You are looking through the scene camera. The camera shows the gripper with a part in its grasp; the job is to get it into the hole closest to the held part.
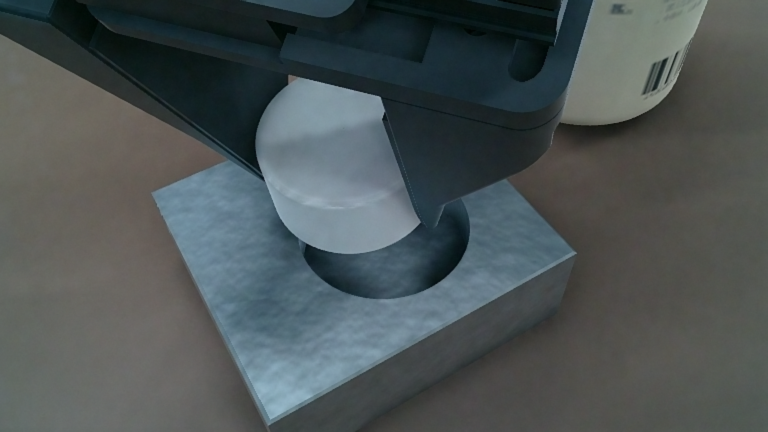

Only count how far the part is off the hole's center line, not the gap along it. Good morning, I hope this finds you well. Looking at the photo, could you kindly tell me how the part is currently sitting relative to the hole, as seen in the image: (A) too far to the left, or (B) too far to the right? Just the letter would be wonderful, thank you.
A
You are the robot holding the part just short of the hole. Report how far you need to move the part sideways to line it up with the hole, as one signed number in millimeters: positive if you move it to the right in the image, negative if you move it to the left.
+6.0 mm
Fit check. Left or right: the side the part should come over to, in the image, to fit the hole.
Right
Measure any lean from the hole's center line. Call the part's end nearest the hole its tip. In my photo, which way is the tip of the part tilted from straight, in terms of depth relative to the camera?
Away from the camera
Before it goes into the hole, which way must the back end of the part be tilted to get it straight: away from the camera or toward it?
The back end must be tilted 7.5° away from the camera.
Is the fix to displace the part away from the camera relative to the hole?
No
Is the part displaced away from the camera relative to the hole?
Yes
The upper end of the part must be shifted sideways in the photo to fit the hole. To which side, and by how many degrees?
Right, 3.4°
